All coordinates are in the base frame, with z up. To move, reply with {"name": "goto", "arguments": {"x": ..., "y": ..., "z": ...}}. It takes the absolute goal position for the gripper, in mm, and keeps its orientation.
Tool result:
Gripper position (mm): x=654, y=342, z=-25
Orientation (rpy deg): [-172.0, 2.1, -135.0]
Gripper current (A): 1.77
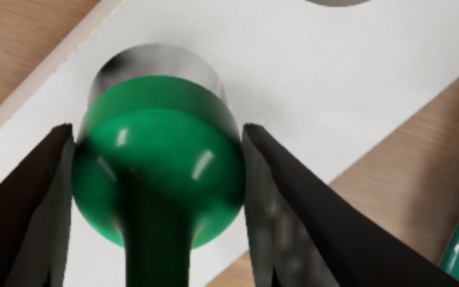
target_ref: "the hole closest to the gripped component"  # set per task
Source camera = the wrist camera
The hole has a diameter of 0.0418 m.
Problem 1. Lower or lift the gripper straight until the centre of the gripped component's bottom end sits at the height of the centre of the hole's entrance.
{"name": "goto", "arguments": {"x": 654, "y": 342, "z": -45}}

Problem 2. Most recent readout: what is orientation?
[-172.0, 2.1, -135.0]
